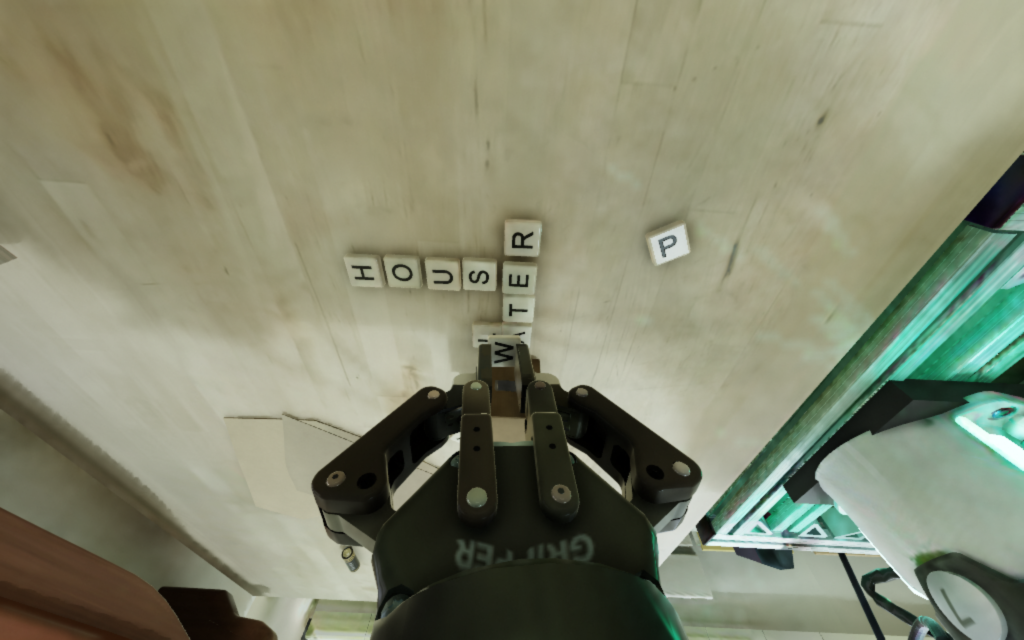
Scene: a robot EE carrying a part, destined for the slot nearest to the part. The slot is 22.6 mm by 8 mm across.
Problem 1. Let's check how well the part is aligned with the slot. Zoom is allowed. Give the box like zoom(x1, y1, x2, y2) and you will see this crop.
zoom(440, 300, 550, 410)
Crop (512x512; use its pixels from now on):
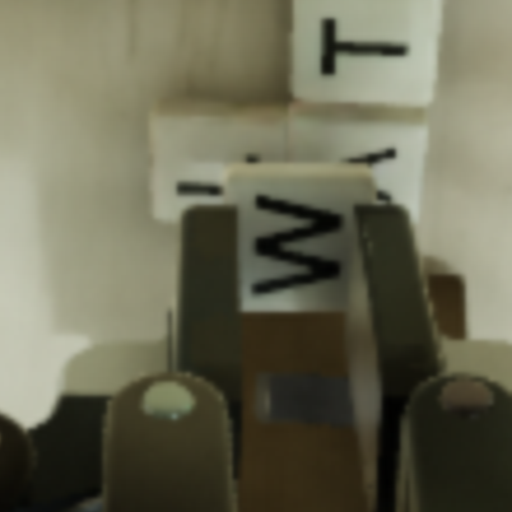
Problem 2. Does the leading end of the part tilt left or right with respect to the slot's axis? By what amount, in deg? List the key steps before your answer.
Leading end at (294, 305)
10 mm back along its center line: (297, 235)
If it were straight, that would be at (296, 247)
The difference has a component of 0.7 px left
At about 7.93 px/mm, that's 0.7 / 7.93 = 0.1 mm
Its rear end leans asin(0.1 / 10) = 1° that way, so its leading end points right
=> 1 degree right
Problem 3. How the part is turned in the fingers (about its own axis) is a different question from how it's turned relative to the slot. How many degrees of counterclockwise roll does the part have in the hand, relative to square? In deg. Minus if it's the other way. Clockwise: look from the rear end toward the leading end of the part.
1
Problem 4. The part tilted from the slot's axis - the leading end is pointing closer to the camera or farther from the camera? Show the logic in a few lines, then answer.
If it were straight, the part would be seen about 46° from end-on
It's seen about 62° from end-on
Its rear end leans 62 - 46 = 16° farther from the camera, so its leading end points closer to the camera
=> closer
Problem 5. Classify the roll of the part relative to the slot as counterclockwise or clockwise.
counterclockwise
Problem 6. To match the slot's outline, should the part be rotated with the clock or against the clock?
with
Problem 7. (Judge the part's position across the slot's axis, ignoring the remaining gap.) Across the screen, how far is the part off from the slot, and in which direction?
8.0 mm to the left
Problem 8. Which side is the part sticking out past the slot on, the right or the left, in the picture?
left
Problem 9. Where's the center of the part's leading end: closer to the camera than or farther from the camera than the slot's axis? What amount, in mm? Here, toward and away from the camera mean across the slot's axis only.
0.2 mm farther
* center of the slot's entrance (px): (350, 401)
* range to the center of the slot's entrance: 21.0 cm
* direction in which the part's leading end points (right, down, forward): [-0.04, 0.94, 0.34]
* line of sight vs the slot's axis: 43 degrees
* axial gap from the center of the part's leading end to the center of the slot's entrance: 17.0 mm
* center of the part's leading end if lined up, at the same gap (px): (356, 310)
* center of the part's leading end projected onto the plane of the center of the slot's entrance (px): (291, 396)
